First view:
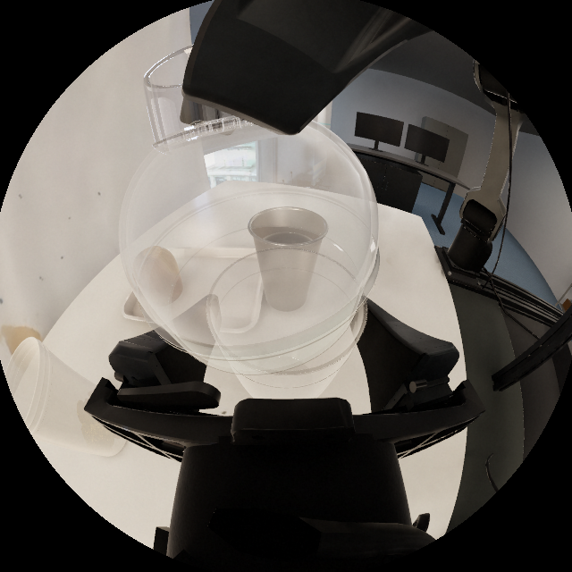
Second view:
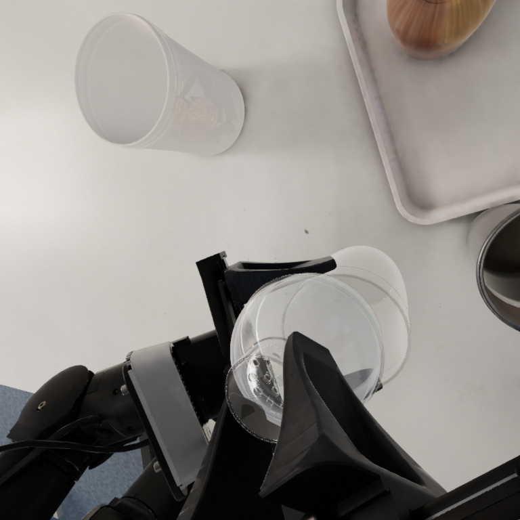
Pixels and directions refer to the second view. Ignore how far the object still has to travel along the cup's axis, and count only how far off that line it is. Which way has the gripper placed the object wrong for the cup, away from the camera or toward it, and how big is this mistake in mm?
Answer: Toward the camera, 2 mm.
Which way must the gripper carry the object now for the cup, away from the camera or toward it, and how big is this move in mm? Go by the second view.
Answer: Away from the camera, 2 mm.
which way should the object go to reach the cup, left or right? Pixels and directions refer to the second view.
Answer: right
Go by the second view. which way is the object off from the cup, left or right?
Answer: left
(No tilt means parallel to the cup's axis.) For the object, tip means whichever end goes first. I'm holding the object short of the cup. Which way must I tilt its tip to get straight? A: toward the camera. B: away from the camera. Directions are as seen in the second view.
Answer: A
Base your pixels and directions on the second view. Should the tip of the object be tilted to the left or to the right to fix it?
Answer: The tip should be tilted to the left.
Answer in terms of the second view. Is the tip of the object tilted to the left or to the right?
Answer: The tip is tilted to the right.
